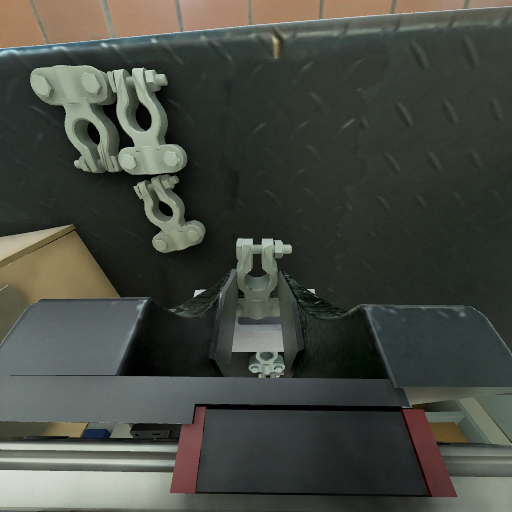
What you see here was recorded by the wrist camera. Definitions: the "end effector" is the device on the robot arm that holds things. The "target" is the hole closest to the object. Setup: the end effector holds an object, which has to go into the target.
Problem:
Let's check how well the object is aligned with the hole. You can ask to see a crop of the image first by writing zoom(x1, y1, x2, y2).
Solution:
zoom(170, 200, 330, 360)
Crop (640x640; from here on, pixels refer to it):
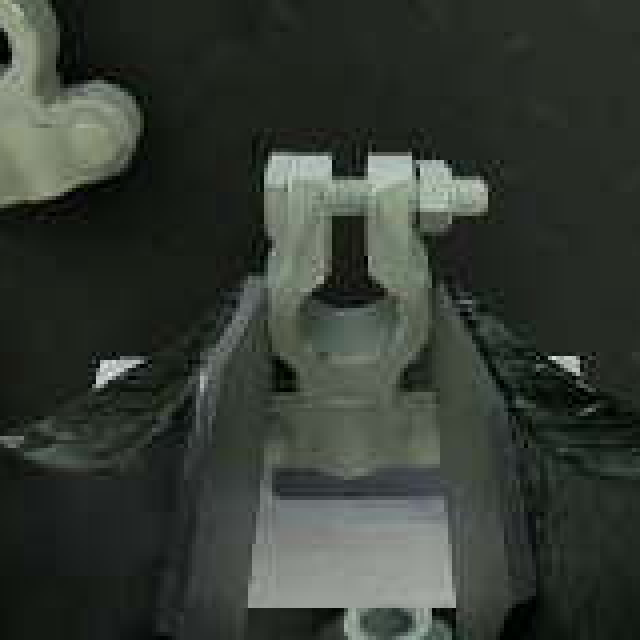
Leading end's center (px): [347, 446]
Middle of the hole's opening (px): [385, 454]
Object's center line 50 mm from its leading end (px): [349, 227]
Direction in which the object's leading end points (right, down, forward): [0.00, 0.85, 0.53]
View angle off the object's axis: 43 degrees
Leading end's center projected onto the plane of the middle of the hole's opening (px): [347, 458]
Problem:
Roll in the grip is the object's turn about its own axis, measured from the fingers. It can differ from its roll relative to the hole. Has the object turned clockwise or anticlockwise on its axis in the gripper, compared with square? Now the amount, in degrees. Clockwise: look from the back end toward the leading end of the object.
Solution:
Anticlockwise, 1 degree
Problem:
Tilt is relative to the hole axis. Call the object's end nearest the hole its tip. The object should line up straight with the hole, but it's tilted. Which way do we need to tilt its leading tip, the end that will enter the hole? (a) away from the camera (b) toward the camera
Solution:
a
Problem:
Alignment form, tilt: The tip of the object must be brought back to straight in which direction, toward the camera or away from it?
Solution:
The tip must be brought back 13° away from the camera.
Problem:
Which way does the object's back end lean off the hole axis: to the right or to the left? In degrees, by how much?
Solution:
0 degrees
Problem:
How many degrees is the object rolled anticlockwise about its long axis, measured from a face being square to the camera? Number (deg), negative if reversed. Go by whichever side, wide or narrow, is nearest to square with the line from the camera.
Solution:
1
